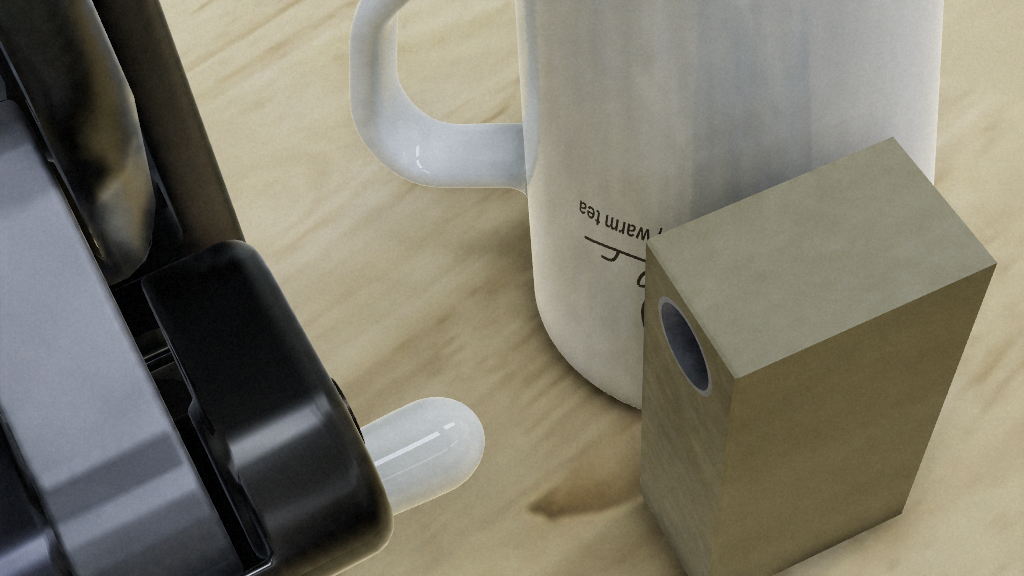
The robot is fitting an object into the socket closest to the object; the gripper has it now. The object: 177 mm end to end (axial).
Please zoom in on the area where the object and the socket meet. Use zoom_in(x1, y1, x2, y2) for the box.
zoom_in(300, 16, 860, 576)
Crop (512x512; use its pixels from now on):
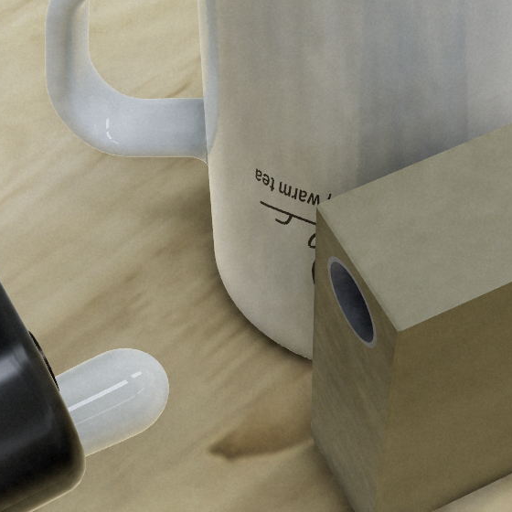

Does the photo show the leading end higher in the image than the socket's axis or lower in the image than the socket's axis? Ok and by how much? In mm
1.6 mm higher

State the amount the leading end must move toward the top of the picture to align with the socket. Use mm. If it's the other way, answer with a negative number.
-1.6

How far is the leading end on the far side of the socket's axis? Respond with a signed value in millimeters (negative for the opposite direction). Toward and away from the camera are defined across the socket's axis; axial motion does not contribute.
-1.8

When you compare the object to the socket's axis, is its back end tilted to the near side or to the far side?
near side

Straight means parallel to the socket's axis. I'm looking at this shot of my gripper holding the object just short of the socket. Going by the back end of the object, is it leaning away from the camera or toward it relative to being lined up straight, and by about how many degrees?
Toward the camera, 4°
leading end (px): (164, 372)
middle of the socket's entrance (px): (351, 302)
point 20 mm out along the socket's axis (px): (239, 351)
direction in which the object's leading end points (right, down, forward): [0.89, -0.39, 0.26]
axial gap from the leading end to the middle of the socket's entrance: 32.4 mm
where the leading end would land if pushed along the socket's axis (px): (350, 291)
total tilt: 4 degrees
